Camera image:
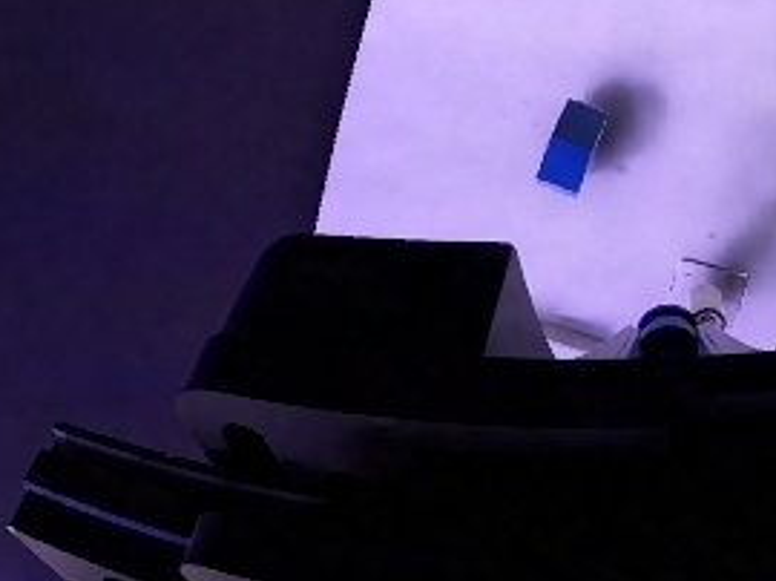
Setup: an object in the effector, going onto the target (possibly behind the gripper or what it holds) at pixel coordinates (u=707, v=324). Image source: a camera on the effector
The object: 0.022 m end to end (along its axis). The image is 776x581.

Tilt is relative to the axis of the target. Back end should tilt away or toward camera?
away
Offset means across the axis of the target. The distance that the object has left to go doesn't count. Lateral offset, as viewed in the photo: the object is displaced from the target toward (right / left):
Left
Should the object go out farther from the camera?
Yes
